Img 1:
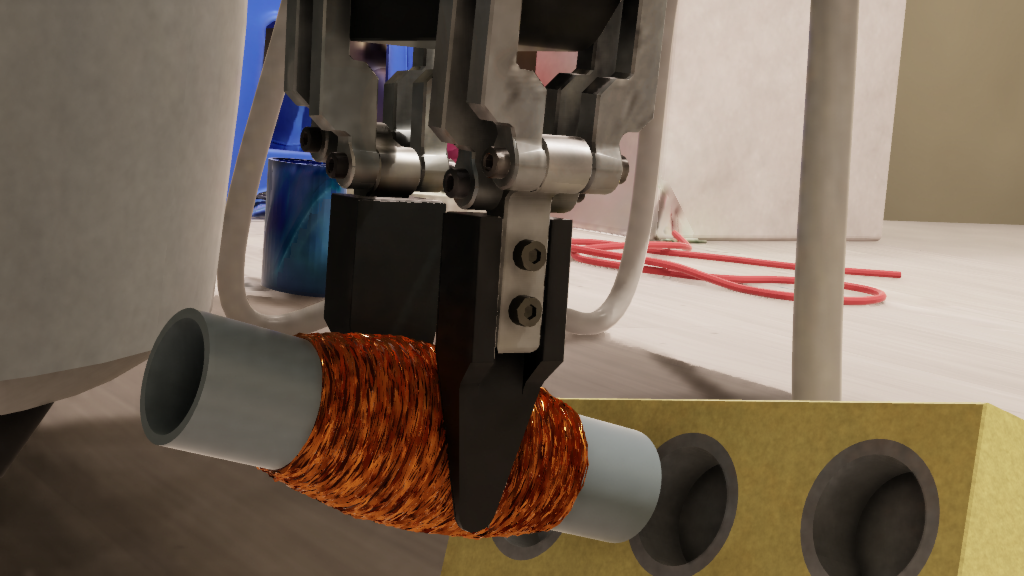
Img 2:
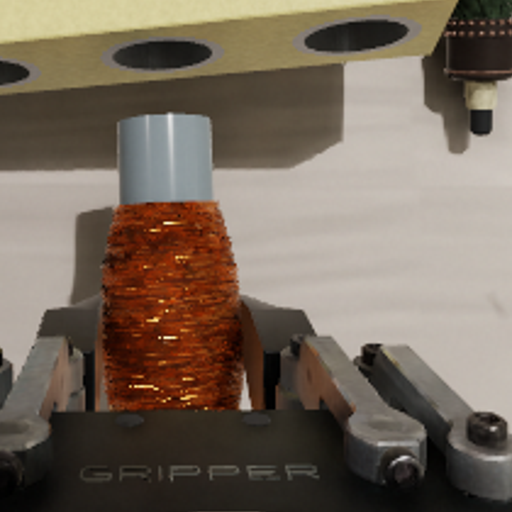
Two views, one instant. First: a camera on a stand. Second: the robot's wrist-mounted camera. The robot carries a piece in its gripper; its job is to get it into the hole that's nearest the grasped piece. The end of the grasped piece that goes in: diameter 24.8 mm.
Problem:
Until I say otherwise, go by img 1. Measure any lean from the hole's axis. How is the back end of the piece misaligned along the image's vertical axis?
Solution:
Tilted down
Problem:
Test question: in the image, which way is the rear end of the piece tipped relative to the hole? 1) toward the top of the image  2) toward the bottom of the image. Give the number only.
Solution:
2
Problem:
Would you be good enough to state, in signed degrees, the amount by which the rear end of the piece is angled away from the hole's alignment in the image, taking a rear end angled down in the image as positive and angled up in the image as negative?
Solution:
+4°
